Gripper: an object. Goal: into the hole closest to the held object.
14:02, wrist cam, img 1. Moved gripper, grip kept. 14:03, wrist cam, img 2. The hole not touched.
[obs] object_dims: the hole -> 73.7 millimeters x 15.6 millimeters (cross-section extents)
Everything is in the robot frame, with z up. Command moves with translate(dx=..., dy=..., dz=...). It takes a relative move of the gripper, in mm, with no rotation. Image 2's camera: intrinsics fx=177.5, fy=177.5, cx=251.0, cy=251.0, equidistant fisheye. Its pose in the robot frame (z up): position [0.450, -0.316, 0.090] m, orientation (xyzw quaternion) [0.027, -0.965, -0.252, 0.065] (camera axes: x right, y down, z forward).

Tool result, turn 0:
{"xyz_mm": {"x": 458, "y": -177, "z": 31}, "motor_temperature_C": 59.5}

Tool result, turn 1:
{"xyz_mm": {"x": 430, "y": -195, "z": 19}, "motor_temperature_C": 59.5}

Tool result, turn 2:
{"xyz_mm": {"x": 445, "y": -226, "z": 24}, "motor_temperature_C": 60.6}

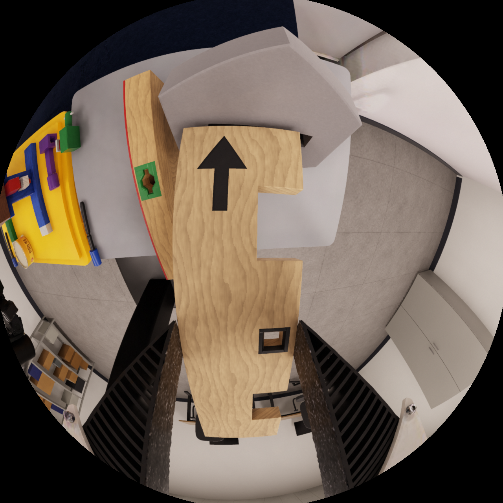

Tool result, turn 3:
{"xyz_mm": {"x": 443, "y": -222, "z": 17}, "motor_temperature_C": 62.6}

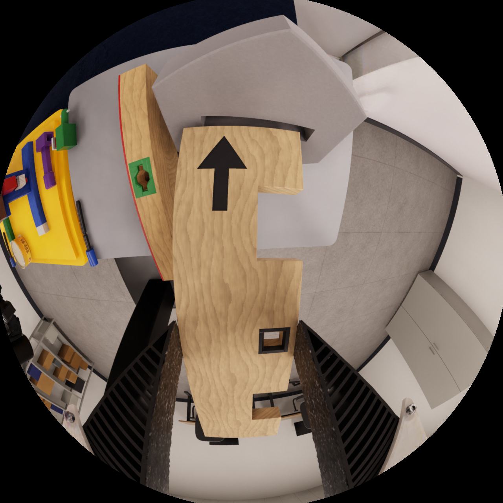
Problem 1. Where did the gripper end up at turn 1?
{"x": 430, "y": -195, "z": 19}
